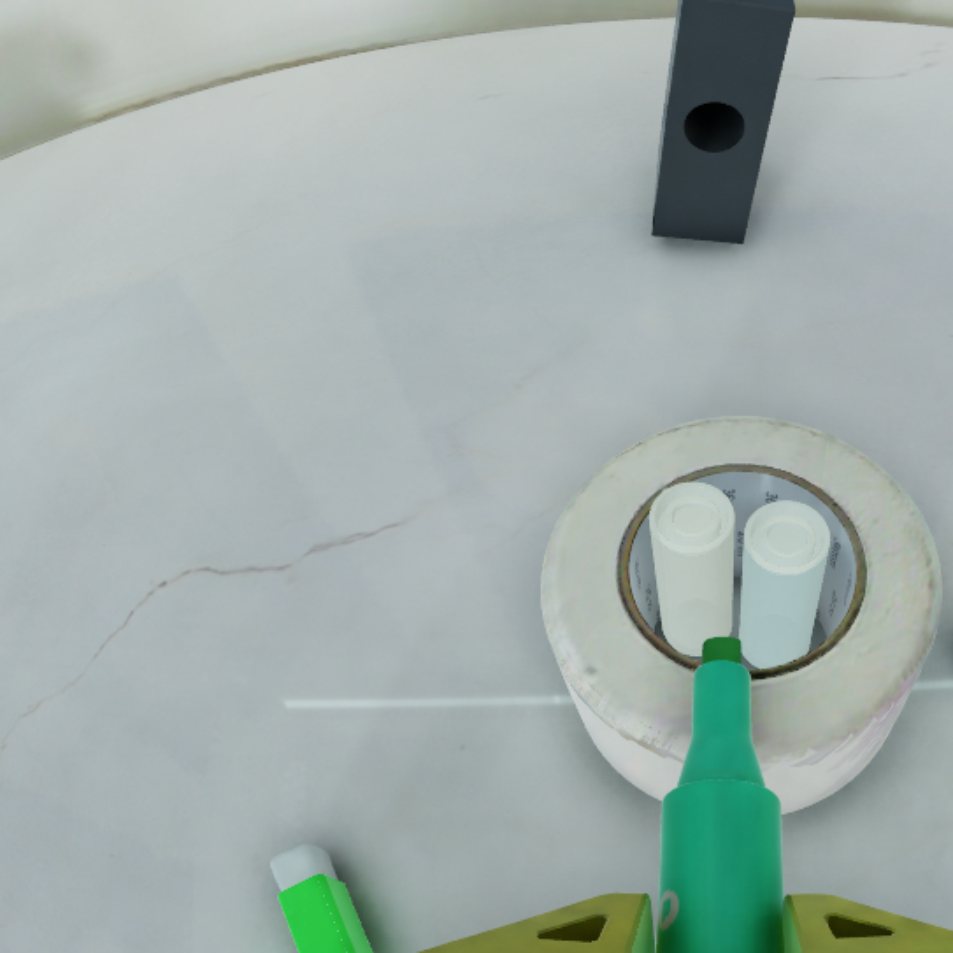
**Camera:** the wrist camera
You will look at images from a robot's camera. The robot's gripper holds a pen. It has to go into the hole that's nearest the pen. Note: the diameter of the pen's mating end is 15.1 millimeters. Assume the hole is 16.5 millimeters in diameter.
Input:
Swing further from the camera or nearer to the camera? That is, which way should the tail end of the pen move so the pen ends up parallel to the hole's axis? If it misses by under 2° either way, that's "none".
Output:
Further
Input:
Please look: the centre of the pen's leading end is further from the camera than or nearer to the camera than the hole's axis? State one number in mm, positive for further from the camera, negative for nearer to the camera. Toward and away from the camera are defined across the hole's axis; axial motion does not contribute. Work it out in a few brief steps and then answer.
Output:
Leading end at [722, 637], hole at [714, 127]
Gap along the axis ≈ 157.1 mm
Pushed straight in, it lands at [713, 93]
Its miss has a component of 34.6 px nearer to the camera
Scale that way ≈ 3.13 px/mm
Offset = 34.6 / 3.13 = 11.1 mm
Answer: -11.1
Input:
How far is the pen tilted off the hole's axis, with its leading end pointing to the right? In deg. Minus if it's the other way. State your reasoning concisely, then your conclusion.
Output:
Leading end at [722, 637]
30 mm back along its center line: [721, 831]
If it were straight, that would be at [727, 844]
The difference has a component of 5.4 px to the left
At about 7.88 px/mm, that's 5.4 / 7.88 = 0.7 mm
Its tail end leans asin(0.7 / 30) = 1° that way, so its leading end points to the right
Answer: 1
